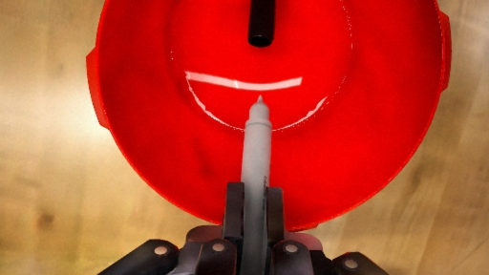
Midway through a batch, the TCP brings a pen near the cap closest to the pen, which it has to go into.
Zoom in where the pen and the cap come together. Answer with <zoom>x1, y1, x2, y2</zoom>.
<zoom>170, 0, 350, 180</zoom>
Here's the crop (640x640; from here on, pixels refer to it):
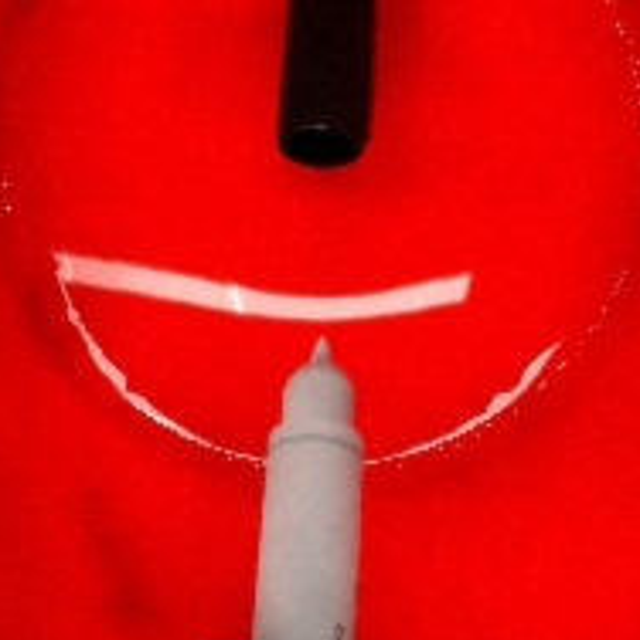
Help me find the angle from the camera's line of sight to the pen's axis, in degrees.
57 degrees
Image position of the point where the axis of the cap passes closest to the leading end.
(306, 345)
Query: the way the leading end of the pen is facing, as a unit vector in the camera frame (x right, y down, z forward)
[0.07, -0.88, 0.47]
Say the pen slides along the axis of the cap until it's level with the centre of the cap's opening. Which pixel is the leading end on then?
(336, 140)
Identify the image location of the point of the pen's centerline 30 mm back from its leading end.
(309, 551)
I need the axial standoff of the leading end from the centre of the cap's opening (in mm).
28.0 mm
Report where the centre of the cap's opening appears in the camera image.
(320, 148)
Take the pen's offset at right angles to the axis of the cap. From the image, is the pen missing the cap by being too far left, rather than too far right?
No
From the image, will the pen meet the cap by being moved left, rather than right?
Yes
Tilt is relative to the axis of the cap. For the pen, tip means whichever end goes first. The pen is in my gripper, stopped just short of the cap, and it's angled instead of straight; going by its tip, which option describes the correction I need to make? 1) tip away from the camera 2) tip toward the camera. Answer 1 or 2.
2
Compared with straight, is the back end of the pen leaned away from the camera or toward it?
Toward the camera
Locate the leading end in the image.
(322, 338)
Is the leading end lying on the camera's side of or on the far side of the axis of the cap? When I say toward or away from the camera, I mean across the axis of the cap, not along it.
camera's side
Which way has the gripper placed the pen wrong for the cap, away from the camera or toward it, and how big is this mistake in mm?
Toward the camera, 2.6 mm.
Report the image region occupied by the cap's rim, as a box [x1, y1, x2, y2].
[282, 129, 359, 166]
